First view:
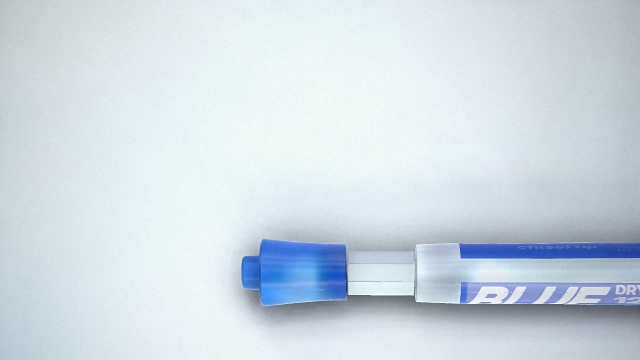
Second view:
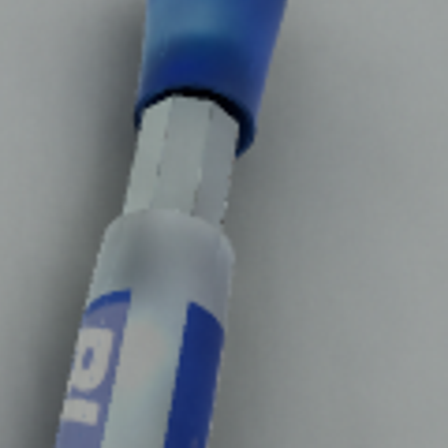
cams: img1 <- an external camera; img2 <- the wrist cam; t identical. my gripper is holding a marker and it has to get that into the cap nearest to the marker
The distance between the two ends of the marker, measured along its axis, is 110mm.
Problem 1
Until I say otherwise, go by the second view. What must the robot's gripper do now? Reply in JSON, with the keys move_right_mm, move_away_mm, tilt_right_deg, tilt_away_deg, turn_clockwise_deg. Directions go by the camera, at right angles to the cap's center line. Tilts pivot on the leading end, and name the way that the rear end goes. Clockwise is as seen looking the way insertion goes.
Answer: {"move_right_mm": 0.4, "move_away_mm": -0.2, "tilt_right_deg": 0, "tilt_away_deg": 0, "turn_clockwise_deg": 0}
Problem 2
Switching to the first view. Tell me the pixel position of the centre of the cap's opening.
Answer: (346, 271)
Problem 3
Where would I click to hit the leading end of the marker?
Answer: (348, 273)
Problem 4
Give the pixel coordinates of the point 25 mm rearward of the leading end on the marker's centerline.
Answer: (438, 273)
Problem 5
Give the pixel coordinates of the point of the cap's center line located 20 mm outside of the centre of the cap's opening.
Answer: (417, 271)
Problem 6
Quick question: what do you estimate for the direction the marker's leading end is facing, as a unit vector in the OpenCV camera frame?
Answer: [-1.00, 0.00, 0.04]
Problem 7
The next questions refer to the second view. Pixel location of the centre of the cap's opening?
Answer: (194, 125)
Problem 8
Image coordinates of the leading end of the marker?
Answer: (190, 129)
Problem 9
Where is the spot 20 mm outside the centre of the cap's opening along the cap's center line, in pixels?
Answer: (172, 252)
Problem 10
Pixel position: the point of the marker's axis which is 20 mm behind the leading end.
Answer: (166, 256)
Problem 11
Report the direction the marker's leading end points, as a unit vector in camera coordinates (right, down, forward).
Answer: [0.16, -0.86, 0.49]
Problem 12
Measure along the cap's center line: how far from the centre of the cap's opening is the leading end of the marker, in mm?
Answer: 1 mm
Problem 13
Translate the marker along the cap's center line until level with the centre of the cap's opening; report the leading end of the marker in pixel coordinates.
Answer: (191, 125)
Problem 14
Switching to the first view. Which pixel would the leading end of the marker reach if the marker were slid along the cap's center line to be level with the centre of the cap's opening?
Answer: (346, 273)
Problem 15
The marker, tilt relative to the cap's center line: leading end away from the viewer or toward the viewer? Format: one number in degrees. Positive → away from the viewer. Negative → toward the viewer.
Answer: -0.1
